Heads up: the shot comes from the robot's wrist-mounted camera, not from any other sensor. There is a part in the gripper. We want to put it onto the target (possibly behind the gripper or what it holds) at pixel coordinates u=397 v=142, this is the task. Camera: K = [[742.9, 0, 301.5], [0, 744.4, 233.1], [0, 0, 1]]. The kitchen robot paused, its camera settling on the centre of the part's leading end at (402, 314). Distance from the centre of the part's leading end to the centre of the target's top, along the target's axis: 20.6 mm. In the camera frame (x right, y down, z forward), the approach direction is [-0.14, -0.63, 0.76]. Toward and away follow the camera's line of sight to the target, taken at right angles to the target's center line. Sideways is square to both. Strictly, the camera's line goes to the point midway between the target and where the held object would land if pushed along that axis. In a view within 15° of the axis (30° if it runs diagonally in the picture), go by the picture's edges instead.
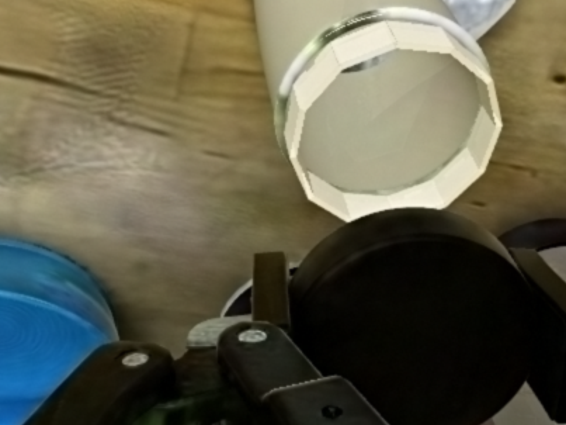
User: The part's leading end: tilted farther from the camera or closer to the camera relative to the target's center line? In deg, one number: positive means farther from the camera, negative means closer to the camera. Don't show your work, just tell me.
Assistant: 14

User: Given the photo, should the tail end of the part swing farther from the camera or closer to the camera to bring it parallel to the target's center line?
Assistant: Farther

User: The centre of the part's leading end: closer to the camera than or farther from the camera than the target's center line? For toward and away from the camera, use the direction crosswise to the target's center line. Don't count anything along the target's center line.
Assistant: Farther

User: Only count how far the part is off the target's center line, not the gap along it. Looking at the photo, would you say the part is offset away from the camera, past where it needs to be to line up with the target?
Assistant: Yes
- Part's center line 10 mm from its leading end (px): (411, 341)
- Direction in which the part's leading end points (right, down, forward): [-0.07, -0.44, 0.90]
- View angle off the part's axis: 34°
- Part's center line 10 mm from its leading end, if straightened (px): (414, 349)
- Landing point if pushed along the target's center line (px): (380, 250)
